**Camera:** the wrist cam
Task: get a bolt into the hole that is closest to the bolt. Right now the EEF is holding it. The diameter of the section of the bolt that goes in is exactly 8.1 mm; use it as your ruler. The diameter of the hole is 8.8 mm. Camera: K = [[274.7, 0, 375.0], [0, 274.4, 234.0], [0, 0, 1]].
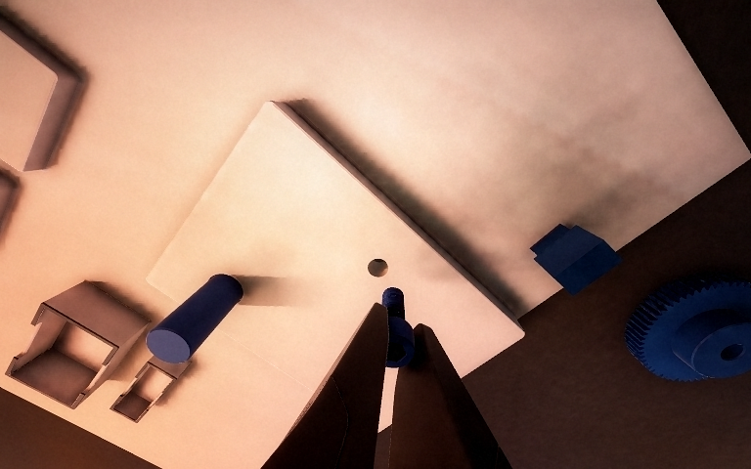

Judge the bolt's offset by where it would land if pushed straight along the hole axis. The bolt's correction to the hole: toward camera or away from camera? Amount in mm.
Toward camera, 1.8 mm.
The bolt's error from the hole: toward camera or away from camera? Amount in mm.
Away from camera, 1.8 mm.
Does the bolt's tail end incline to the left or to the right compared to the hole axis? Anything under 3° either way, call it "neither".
neither
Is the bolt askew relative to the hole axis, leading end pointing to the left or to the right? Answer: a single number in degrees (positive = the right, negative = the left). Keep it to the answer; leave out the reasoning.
+1
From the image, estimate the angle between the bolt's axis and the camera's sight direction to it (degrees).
34°
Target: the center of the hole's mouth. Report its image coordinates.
[378, 268]
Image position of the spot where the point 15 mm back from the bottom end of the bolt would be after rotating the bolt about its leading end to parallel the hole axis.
[393, 321]
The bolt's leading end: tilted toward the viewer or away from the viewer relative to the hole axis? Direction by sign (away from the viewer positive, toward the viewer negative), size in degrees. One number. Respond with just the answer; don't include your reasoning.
+1
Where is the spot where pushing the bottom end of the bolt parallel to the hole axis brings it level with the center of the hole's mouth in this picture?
[392, 272]
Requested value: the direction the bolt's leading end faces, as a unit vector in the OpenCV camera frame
[0.06, -0.36, 0.93]
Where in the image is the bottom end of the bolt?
[393, 295]
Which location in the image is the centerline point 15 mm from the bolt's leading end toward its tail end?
[393, 321]
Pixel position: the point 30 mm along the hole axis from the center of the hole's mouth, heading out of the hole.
[374, 311]
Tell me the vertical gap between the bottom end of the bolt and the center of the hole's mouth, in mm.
17.6 mm
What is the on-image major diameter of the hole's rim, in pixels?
21 px
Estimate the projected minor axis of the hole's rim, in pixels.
18 px
